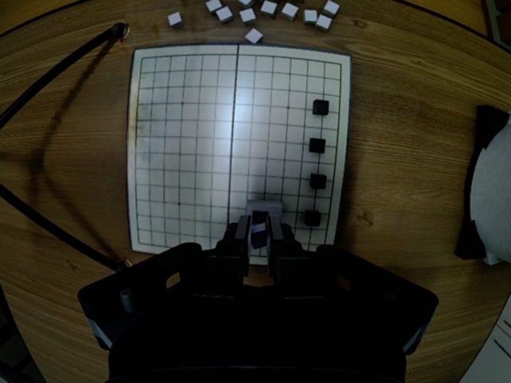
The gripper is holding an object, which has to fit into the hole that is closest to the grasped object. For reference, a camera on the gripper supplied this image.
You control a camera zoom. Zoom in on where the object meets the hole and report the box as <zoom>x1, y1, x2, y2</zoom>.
<zoom>210, 190, 310, 290</zoom>
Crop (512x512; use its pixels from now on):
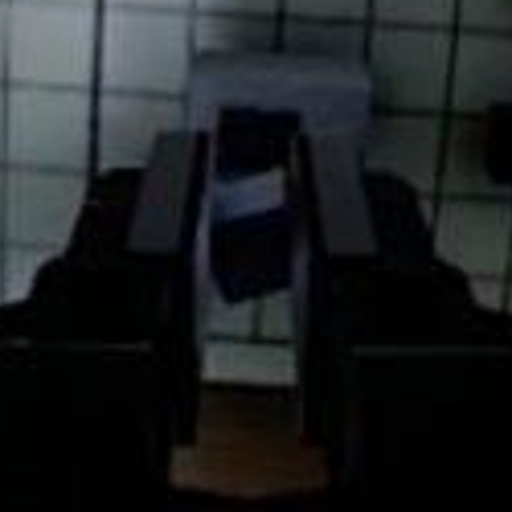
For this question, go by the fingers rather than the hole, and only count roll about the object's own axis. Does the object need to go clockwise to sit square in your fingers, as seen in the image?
Yes
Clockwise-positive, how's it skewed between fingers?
-20.1°
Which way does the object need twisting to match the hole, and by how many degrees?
Clockwise, 23.2°
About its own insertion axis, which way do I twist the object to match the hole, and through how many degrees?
Clockwise, through 23.2 degrees.
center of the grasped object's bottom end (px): (254, 218)
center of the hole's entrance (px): (258, 147)
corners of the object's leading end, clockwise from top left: (198, 194), (282, 167), (309, 241), (227, 267)
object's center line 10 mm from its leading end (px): (254, 254)
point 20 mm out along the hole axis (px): (256, 192)
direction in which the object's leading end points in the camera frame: [0.01, -0.28, 0.96]
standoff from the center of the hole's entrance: 2.91 cm
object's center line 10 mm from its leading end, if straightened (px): (253, 247)
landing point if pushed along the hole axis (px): (257, 149)
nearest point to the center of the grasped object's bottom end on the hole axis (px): (255, 216)
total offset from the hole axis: 0.03 cm
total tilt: 5.1 deg
